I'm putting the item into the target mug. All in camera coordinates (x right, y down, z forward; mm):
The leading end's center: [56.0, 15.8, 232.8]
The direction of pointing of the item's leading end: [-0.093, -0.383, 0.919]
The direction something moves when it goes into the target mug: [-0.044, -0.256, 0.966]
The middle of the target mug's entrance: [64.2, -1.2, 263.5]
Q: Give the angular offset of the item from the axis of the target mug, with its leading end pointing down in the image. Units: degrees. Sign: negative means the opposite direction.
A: -8
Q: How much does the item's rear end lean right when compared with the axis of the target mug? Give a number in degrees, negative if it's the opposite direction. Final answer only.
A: 3
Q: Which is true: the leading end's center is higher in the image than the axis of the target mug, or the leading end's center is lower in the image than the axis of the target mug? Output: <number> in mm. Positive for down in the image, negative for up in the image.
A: 8.6
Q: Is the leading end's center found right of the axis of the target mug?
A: no
